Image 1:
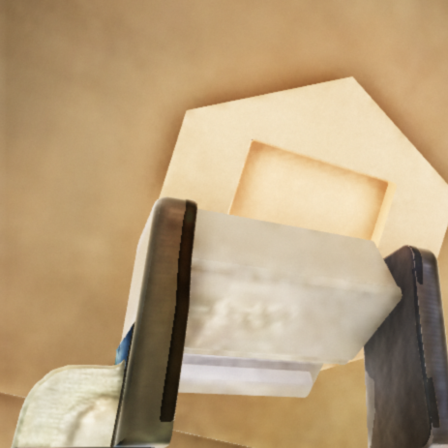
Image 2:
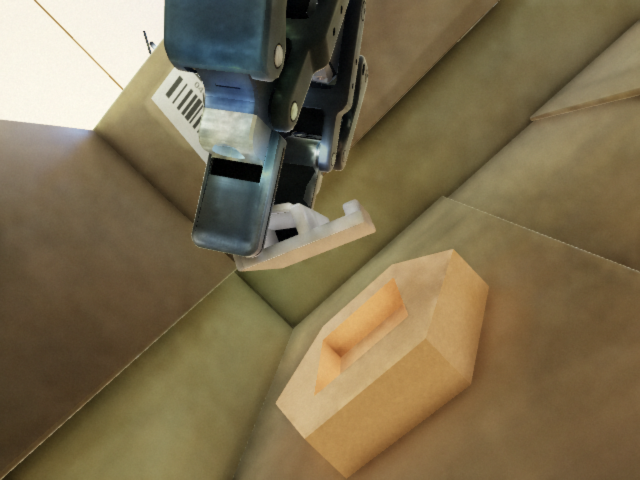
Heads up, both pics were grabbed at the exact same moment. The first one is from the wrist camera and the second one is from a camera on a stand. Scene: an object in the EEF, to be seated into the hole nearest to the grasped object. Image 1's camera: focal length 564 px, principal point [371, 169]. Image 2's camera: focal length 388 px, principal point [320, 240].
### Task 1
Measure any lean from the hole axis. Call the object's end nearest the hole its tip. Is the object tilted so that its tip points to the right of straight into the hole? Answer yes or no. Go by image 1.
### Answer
no
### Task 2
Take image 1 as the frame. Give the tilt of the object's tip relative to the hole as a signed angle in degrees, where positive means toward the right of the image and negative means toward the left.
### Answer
-8°
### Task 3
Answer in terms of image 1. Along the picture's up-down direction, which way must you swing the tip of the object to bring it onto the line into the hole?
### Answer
Downward
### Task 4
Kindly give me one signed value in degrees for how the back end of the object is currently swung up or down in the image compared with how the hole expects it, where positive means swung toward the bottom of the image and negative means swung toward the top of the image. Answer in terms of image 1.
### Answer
+25°
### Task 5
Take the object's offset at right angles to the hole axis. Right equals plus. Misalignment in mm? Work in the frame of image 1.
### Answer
-13.1 mm
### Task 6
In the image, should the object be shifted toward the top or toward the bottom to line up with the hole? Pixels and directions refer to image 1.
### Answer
Toward the top
